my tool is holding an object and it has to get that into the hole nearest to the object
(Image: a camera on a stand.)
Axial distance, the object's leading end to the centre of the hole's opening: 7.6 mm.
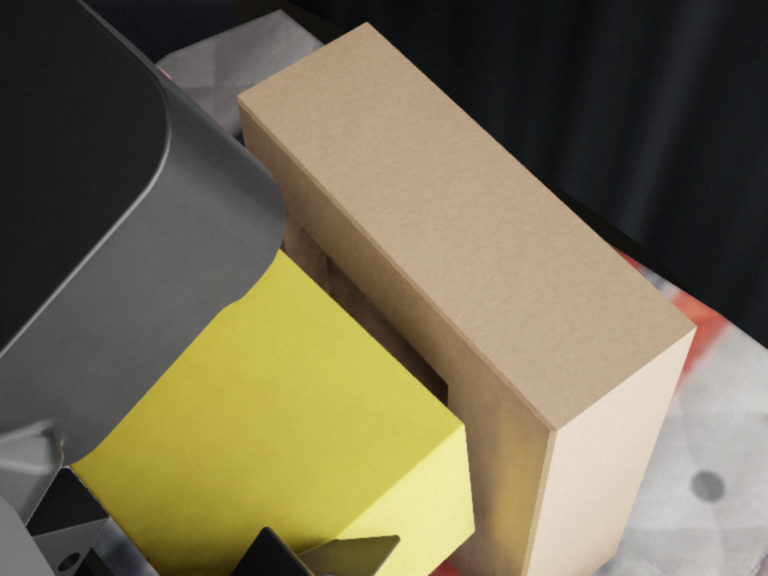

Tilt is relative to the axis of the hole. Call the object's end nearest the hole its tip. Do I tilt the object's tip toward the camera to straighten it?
No.
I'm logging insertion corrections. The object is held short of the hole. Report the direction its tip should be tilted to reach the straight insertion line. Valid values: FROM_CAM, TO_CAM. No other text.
FROM_CAM
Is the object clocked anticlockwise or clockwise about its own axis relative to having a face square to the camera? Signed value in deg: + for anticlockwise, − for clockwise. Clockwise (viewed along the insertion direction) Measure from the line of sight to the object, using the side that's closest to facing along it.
23
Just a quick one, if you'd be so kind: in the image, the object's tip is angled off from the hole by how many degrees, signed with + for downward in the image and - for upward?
-6°
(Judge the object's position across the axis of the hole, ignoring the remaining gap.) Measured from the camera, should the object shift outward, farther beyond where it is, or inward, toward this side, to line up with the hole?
Outward
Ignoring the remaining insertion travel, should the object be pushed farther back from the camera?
Yes.
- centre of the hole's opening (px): [364, 360]
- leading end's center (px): [376, 390]
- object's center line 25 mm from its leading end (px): [287, 467]
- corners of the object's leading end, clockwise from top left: [266, 234], [466, 424], [476, 530], [309, 363]
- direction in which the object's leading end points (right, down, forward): [0.74, -0.62, 0.27]
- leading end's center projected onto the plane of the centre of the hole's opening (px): [405, 370]
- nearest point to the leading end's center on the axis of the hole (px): [337, 378]
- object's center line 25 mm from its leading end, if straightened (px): [280, 456]
